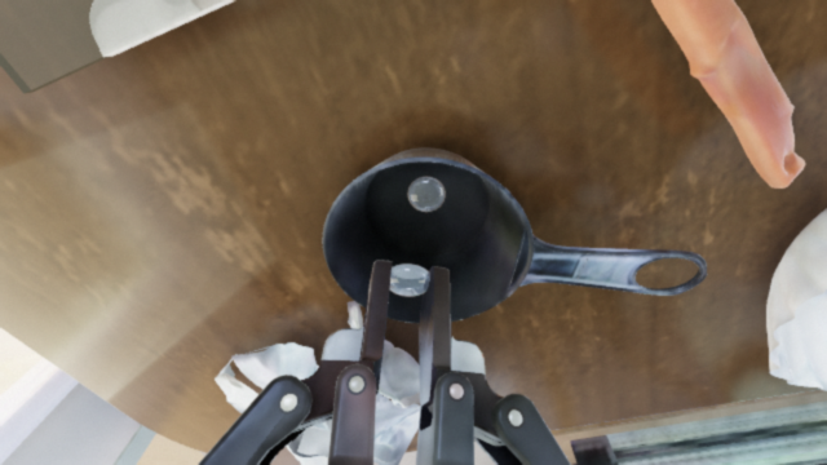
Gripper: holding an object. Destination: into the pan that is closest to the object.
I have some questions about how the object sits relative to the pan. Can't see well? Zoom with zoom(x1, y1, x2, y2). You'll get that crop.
zoom(280, 70, 660, 450)
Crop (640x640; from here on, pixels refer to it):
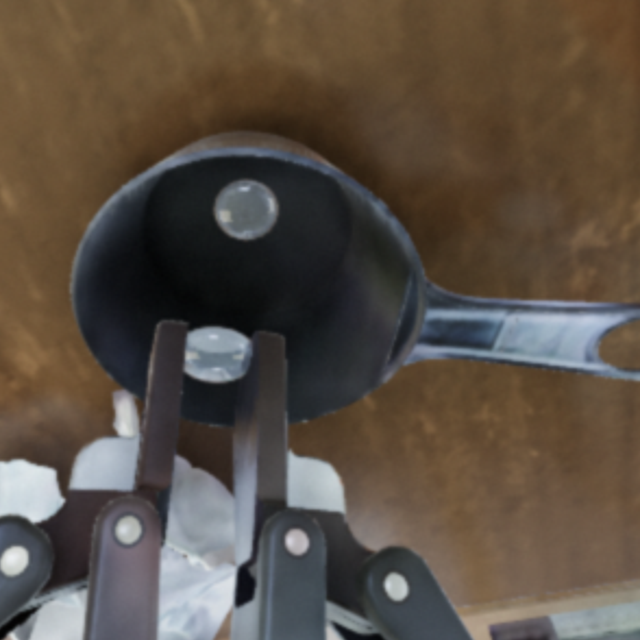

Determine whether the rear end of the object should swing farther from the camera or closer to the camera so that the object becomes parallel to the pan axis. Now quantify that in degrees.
Closer, 24°

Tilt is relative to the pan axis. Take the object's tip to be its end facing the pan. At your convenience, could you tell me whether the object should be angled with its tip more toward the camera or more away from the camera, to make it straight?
Away

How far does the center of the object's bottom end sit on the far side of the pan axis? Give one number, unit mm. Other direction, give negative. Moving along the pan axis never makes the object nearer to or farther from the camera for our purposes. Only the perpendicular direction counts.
-0.7

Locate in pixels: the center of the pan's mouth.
(245, 309)

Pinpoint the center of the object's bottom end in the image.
(216, 341)

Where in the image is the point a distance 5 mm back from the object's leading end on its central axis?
(215, 360)

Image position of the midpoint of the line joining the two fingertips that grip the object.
(216, 345)

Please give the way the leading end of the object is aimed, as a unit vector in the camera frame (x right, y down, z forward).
[0.05, -0.83, 0.55]

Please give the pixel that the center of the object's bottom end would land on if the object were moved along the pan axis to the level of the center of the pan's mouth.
(219, 305)

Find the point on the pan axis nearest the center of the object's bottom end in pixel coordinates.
(244, 345)
